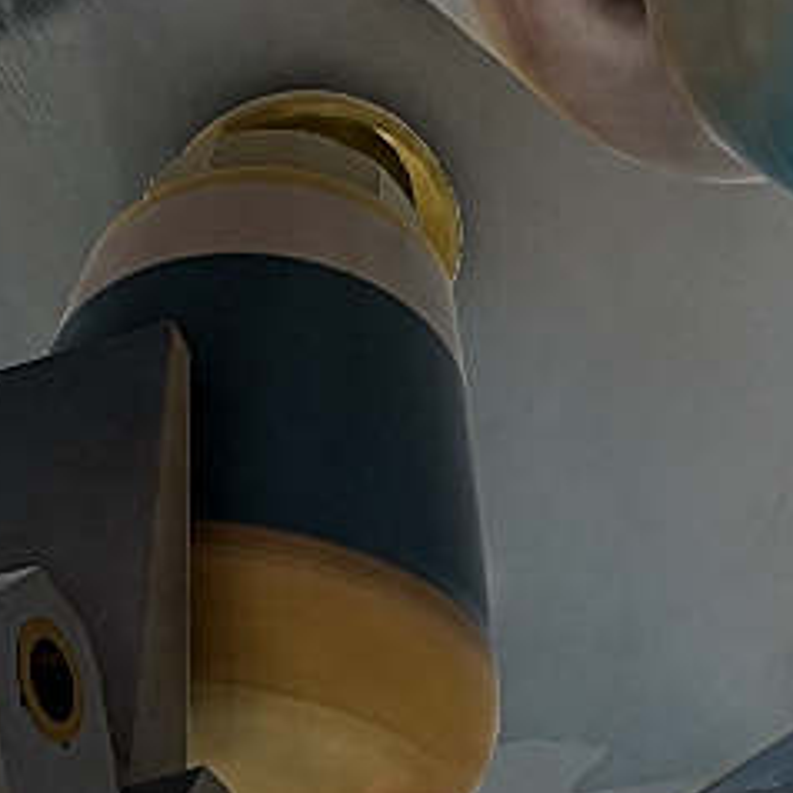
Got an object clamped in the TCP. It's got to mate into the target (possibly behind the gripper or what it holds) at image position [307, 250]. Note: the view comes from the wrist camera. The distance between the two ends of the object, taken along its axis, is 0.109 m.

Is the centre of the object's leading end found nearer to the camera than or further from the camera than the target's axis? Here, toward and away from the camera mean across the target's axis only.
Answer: Nearer
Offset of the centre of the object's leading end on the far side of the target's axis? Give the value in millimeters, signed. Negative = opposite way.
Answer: -4.9
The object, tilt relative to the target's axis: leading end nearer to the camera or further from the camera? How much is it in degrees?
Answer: Nearer, 11°
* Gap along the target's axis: 12.6 mm
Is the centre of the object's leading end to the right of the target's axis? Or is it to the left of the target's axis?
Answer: Left
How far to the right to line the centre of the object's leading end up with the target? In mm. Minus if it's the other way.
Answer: 6.1
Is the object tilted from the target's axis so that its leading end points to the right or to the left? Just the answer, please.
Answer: Right
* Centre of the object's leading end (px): (276, 255)
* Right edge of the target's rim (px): (449, 235)
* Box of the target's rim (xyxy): [166, 114, 447, 372]
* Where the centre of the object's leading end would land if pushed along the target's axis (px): (275, 231)
